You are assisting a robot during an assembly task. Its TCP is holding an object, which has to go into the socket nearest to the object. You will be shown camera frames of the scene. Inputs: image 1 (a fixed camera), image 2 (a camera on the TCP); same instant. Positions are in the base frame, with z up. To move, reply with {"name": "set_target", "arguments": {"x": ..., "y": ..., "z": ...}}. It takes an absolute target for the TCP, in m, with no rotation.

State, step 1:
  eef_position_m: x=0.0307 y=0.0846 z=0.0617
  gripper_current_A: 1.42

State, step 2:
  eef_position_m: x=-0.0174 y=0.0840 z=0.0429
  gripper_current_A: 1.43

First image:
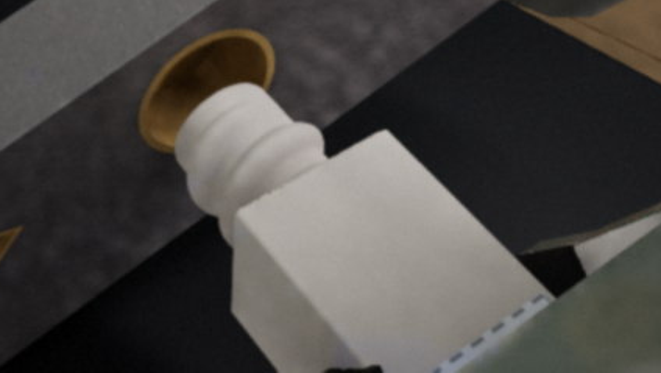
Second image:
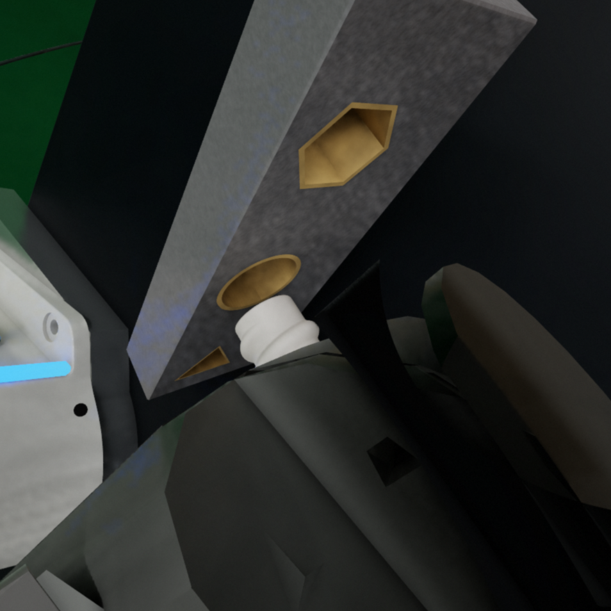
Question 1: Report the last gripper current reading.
1.43 A

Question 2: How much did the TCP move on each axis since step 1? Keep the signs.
x=-0.0481 y=-0.0006 z=-0.0188

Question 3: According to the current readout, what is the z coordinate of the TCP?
0.0429
